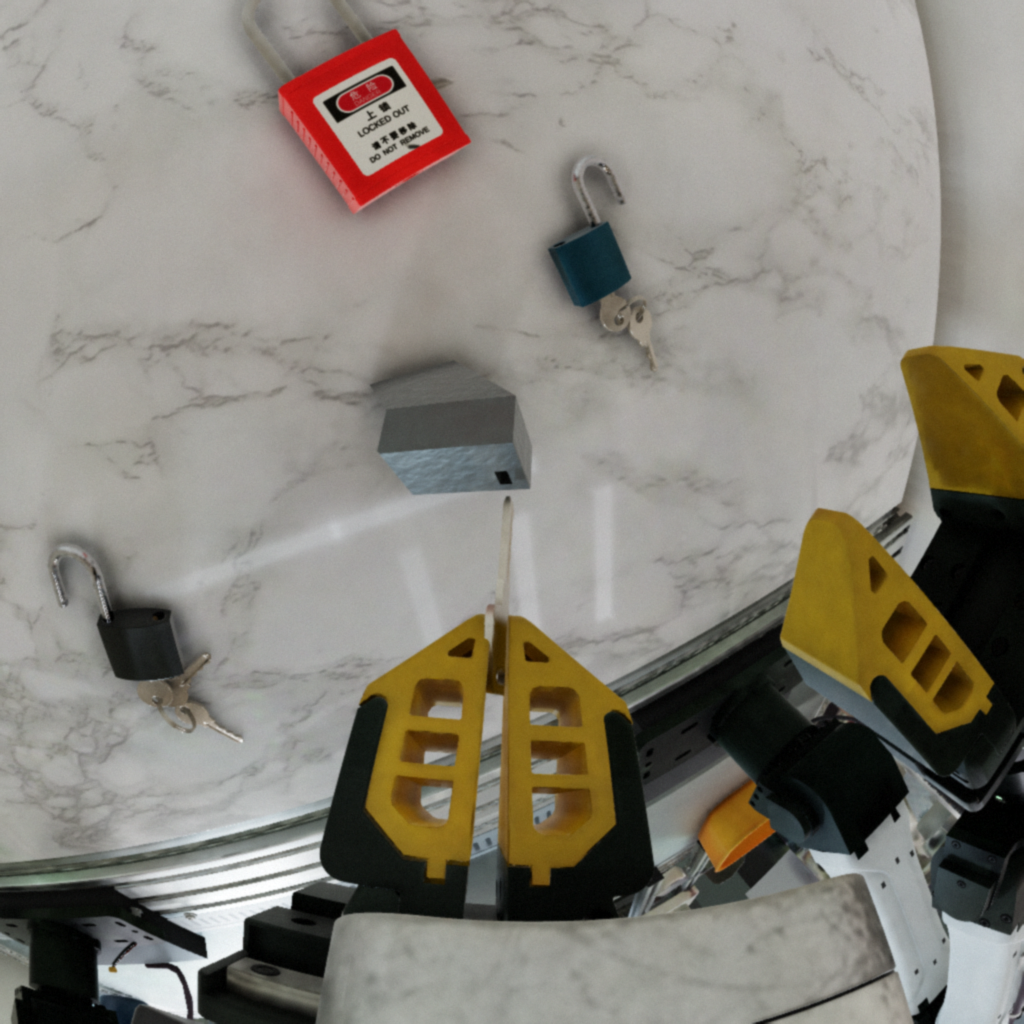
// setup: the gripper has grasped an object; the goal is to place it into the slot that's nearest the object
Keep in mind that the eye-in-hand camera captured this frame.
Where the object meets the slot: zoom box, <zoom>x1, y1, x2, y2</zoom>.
<zoom>410, 440, 590, 620</zoom>
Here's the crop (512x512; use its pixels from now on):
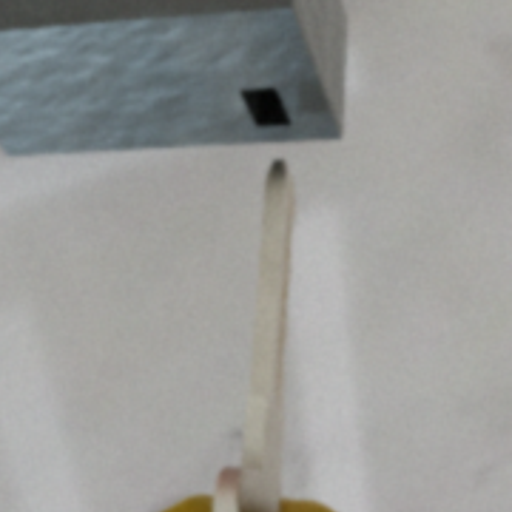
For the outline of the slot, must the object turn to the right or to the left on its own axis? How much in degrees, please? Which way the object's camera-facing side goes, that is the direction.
1 deg left
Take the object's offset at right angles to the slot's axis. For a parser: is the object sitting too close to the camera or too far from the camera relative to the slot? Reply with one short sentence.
It is too far from the camera.
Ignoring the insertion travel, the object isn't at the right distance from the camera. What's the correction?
Bring it closer to the camera.
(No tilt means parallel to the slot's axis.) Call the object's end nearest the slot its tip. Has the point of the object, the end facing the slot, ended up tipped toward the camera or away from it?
Toward the camera
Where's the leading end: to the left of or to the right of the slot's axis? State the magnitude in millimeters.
1.9 mm right
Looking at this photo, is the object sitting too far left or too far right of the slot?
It's sitting too far right.
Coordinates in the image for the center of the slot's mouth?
(265, 107)
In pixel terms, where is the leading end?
(282, 166)
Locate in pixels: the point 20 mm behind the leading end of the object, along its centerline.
(268, 368)
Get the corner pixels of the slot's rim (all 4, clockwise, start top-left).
(238, 90), (275, 88), (291, 124), (256, 126)
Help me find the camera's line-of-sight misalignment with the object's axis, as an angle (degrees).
66
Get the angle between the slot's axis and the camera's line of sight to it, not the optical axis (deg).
61
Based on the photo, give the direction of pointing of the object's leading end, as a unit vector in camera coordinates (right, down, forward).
[0.06, -0.92, 0.38]
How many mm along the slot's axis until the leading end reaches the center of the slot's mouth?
5.0 mm
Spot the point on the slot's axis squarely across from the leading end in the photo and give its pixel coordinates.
(262, 153)
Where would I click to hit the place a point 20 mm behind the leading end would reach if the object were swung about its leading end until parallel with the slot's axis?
(269, 364)
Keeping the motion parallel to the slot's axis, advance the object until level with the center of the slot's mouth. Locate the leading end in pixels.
(285, 121)
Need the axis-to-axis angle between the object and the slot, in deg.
3
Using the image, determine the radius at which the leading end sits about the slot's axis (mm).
3.2
